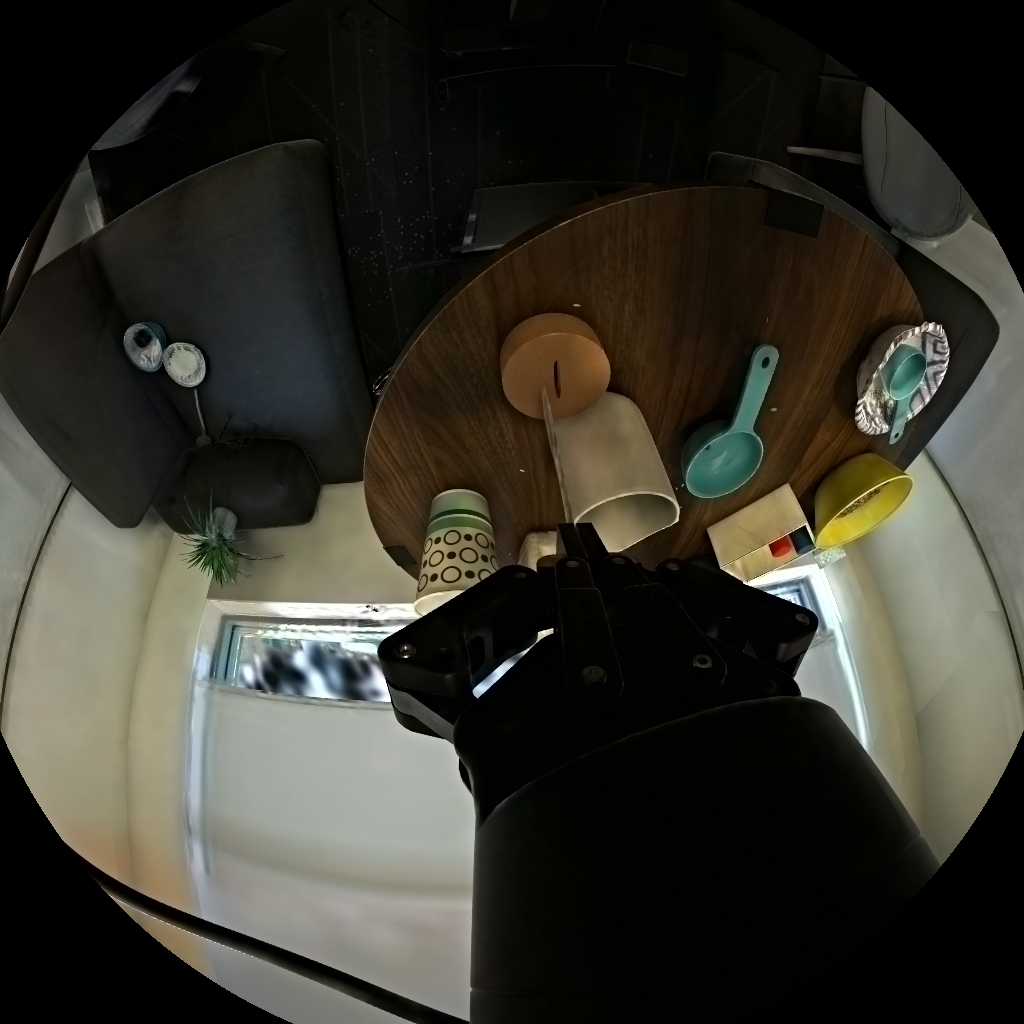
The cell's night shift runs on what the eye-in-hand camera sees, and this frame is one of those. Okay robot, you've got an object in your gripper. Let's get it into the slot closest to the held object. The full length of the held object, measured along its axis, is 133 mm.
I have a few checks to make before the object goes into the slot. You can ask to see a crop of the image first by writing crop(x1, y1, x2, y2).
crop(410, 320, 720, 630)
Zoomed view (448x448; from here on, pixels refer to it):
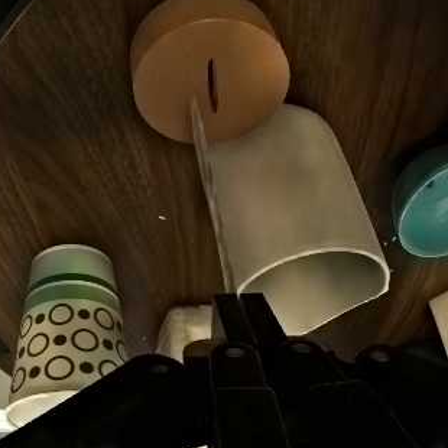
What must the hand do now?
Tilt the object's back end 10° away from the camera, pivoting on its leading end. Shift the object 11.6 mm right and 12.8 mm towards the camera. Then guide it straight in.
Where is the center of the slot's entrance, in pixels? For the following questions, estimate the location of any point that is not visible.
(213, 87)
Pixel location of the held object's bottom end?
(195, 124)
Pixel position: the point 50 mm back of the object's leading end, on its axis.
(210, 190)
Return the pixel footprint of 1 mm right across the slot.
2.2
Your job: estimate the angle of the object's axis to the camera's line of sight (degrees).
31°
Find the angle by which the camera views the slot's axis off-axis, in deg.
38°
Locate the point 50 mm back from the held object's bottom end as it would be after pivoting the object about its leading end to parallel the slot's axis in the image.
(212, 205)
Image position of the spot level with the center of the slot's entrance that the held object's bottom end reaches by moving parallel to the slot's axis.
(193, 113)
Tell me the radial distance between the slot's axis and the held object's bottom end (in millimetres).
17.3 mm
